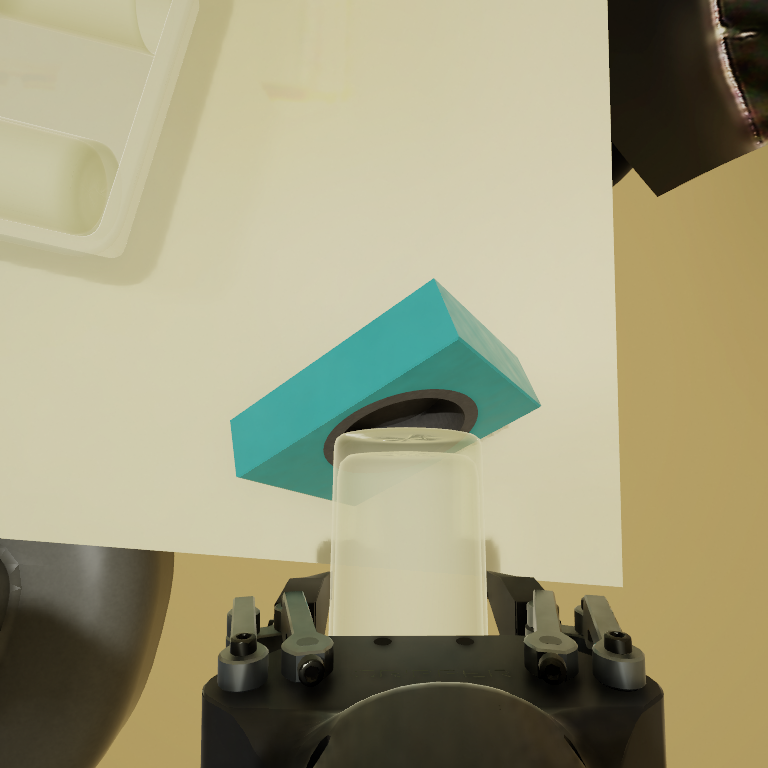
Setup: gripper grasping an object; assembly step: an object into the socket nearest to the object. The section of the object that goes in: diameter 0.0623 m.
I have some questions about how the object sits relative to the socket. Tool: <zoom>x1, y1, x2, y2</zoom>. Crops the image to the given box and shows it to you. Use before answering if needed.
<zoom>220, 230, 690, 700</zoom>
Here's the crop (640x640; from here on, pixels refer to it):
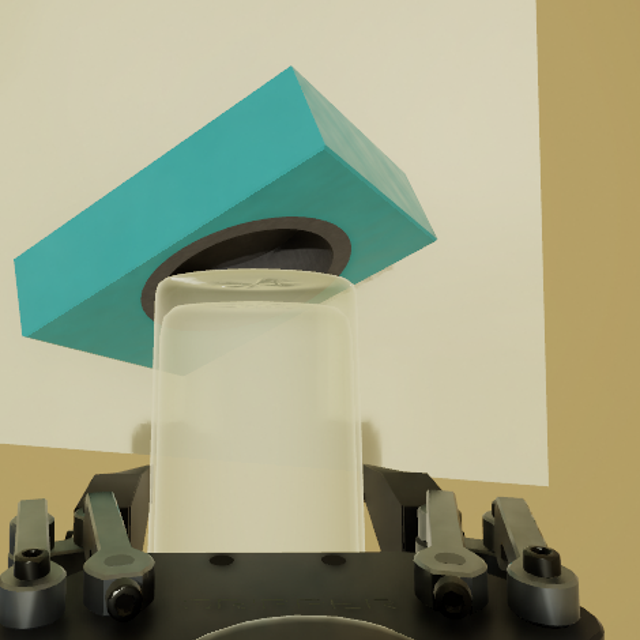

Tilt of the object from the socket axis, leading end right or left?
right

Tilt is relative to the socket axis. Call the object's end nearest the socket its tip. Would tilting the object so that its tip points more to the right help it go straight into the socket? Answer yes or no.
no

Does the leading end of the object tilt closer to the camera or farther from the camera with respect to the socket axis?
closer

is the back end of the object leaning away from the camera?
yes

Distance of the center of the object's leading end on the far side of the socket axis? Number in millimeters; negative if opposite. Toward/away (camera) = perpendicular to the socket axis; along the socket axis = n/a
-24.8

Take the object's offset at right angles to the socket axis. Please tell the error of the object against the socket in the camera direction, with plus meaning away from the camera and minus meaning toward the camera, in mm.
-24.8 mm
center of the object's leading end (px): (255, 280)
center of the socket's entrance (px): (247, 280)
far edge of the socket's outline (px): (259, 314)
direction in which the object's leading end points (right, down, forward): [0.01, -0.98, 0.22]
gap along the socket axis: 13.4 mm
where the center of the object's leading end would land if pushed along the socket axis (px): (244, 244)
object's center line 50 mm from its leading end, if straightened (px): (304, 435)
